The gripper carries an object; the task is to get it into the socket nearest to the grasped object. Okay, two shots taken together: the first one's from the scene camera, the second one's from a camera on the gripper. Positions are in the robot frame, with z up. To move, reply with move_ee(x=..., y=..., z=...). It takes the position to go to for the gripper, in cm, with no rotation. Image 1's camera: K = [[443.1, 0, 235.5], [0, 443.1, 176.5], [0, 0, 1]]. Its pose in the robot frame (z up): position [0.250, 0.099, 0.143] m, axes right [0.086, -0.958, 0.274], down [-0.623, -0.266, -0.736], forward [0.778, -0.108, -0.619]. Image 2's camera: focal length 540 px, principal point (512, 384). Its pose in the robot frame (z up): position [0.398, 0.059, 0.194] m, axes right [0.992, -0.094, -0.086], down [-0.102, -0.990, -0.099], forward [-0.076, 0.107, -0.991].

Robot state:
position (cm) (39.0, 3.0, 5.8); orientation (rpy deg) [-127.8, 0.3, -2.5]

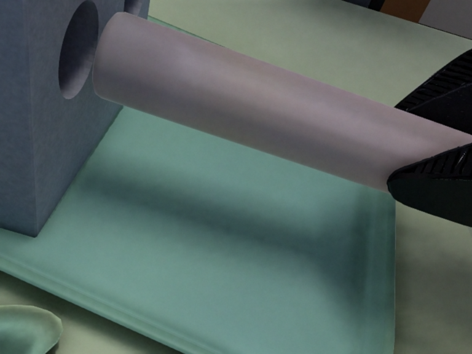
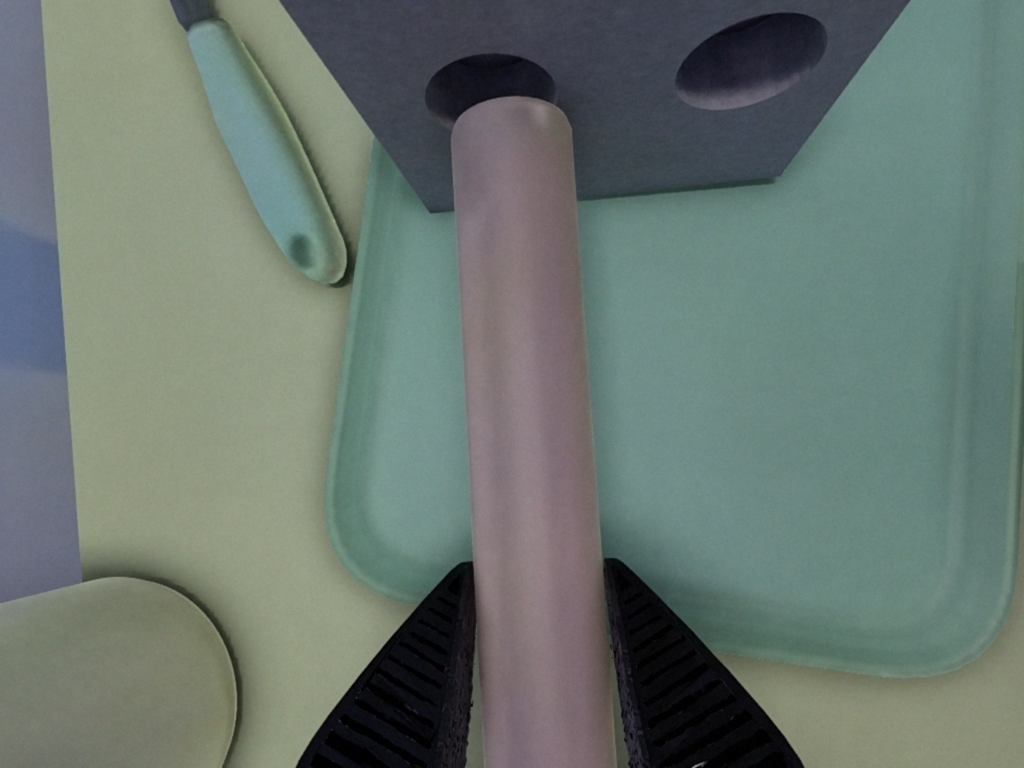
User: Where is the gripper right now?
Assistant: (39.0, 3.0, 5.8)

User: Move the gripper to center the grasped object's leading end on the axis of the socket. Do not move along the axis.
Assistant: move_ee(x=38.6, y=3.0, z=5.8)
